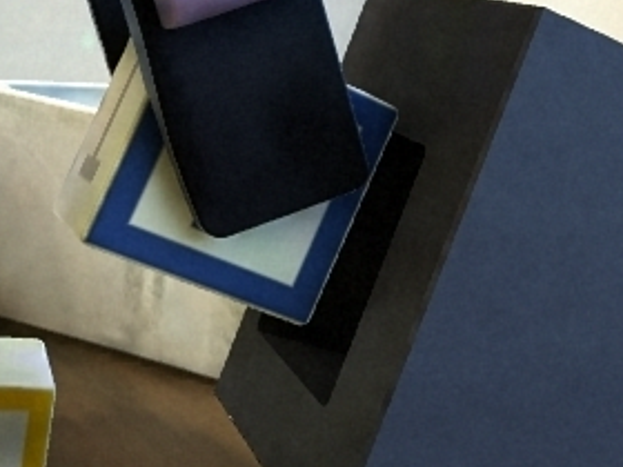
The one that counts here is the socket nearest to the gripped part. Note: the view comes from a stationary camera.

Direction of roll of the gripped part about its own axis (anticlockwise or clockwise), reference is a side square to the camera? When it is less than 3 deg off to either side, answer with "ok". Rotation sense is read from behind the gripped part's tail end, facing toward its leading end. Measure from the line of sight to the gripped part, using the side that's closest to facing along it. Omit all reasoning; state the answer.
ok
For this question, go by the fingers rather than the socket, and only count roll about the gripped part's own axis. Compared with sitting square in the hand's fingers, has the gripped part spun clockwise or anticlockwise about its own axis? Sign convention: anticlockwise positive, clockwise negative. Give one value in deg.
5.0
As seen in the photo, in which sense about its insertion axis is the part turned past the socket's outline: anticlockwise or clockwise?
anticlockwise
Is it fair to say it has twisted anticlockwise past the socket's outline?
Yes
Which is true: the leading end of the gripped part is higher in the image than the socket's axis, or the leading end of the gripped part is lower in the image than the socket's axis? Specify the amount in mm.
higher, 4.8 mm
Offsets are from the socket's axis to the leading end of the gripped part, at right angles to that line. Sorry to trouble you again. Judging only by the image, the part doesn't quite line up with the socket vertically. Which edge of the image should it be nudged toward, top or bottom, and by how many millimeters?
Bottom, 4.8 mm
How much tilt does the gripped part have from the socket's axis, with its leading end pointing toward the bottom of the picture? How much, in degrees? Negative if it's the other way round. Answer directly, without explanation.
4.4
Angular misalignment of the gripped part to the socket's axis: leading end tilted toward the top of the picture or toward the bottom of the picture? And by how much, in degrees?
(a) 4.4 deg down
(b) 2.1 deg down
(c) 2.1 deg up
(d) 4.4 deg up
a
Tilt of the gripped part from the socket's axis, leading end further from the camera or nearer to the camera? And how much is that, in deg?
nearer, 1.0 deg
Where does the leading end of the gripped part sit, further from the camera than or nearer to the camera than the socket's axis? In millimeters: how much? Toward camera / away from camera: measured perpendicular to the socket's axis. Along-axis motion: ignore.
further, 2.0 mm
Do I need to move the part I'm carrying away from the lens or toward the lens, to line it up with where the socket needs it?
I need to move it toward the lens.
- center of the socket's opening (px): [333, 246]
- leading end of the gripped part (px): [320, 204]
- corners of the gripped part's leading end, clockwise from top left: [330, 99], [404, 110], [308, 330], [247, 287]
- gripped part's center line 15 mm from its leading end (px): [221, 162]
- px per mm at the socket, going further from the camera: 2.7
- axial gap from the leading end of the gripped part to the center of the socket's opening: 3.0 mm
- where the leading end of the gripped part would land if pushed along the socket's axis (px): [340, 211]
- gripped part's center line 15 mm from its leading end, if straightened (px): [218, 170]
